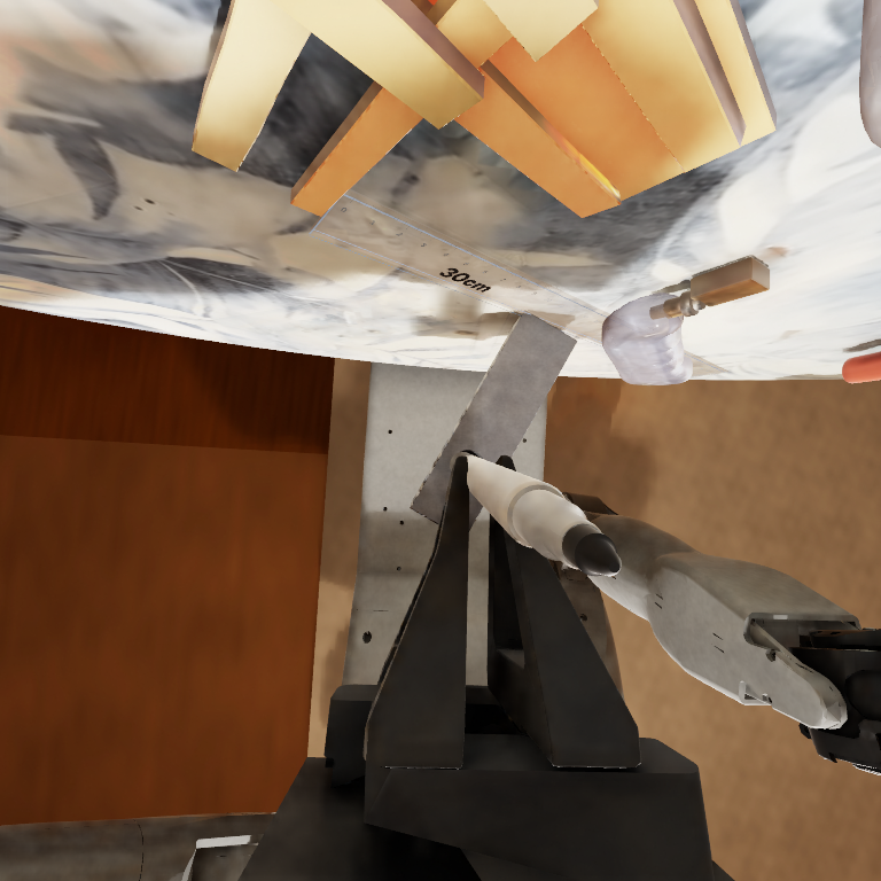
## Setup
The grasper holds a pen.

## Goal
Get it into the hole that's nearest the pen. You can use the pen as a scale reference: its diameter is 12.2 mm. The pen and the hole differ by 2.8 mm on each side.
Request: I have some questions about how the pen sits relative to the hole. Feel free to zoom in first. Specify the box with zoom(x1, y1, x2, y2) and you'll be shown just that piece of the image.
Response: zoom(390, 390, 510, 510)
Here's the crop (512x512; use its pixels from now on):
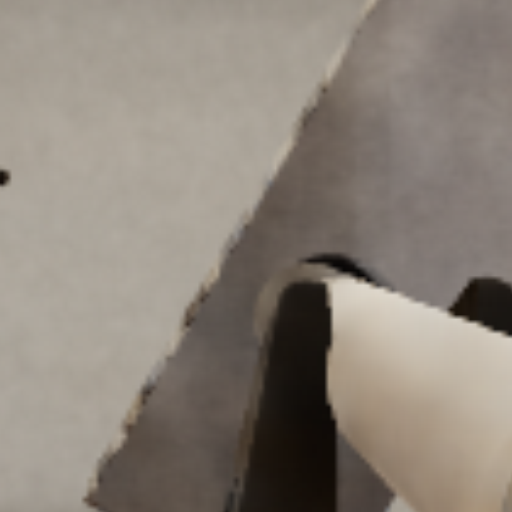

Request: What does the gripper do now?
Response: Swing the pen's rear end 2 degrees up in the image, pivoting on its leading end. Shift the pen 3.9 mm right. Then push it straight in.

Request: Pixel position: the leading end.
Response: (306, 317)

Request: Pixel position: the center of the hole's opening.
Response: (331, 330)

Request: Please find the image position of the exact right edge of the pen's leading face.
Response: (359, 316)

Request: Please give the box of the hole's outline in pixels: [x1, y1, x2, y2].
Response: [256, 255, 405, 405]

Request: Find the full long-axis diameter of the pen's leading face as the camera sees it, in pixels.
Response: 107 px

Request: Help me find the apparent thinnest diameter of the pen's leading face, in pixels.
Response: 105 px

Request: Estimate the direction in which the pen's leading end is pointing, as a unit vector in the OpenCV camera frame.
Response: [-0.06, -0.02, 1.00]

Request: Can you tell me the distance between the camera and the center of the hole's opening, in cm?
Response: 19.9 cm

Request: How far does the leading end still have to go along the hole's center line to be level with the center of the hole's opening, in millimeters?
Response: Can't tell exactly when looking along the axis: roughly 5 to 26 mm. A look from the side would help.

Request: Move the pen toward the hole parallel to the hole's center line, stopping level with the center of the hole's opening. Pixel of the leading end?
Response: (297, 313)

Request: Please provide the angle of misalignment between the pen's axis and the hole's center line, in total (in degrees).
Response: 3 degrees
